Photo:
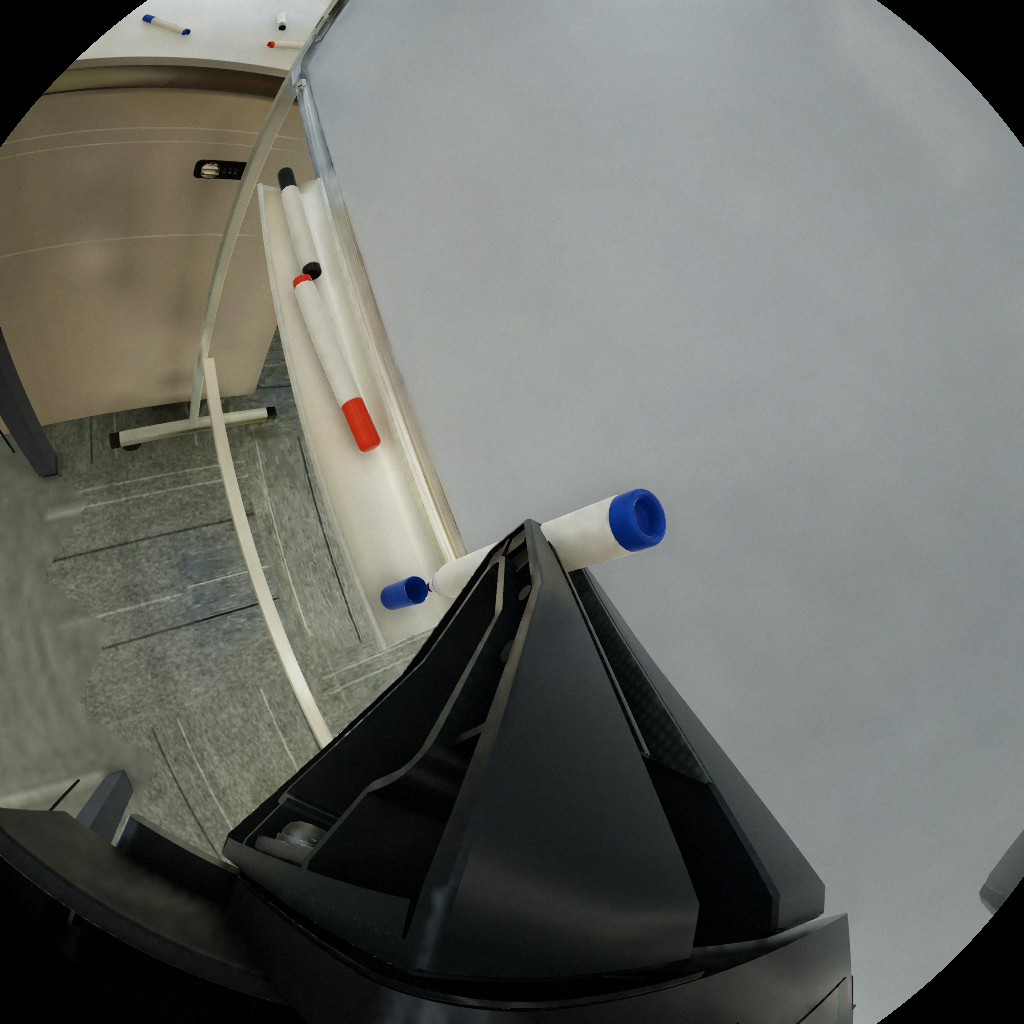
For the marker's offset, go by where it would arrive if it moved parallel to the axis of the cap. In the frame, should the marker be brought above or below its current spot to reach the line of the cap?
Above
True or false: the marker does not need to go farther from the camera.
False
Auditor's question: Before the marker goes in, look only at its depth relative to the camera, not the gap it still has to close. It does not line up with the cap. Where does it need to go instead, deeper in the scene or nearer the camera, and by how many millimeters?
Deeper in the scene, 2 mm
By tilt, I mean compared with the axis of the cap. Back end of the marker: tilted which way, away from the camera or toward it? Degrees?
Toward the camera, 8°
